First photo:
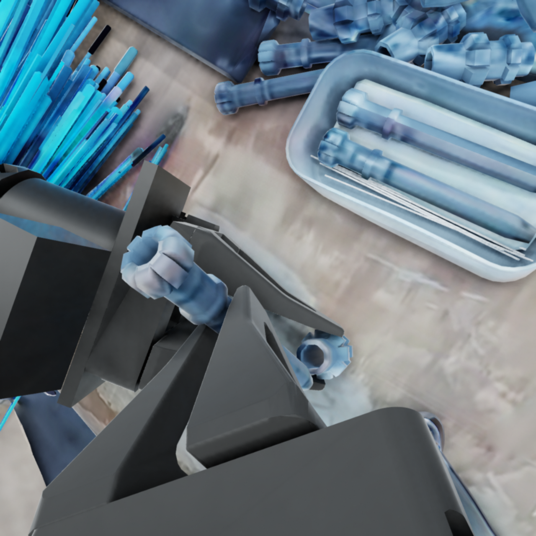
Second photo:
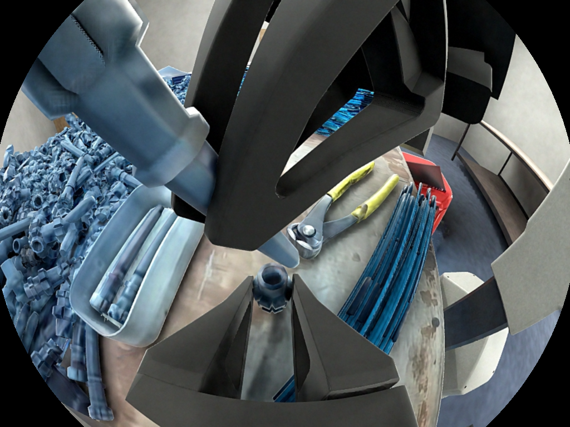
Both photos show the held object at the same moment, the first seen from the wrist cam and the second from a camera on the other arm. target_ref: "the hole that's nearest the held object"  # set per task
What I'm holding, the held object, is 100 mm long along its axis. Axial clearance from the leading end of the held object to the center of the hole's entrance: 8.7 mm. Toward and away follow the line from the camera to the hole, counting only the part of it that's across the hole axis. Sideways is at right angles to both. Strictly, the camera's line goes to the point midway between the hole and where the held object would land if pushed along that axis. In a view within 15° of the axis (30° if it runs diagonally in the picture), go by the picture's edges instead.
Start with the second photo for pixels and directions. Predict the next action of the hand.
Swing the held object's tail end 19° right and 18° farther from the camera, pivoting on its leading end. Shift the held object 8.6 mm left and 4.1 mm closer to the camera. Then push it straight in.
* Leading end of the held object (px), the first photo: (305, 382)
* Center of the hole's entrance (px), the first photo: (312, 356)
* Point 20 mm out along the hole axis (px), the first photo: (296, 361)
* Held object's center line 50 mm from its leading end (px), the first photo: (244, 332)
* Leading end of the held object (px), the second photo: (292, 261)
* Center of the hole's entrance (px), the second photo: (272, 275)
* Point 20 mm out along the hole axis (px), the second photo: (272, 253)
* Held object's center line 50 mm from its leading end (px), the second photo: (237, 213)
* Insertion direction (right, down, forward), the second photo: [-0.06, 0.68, 0.73]
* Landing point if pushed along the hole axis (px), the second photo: (290, 269)
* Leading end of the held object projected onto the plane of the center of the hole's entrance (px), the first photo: (311, 379)
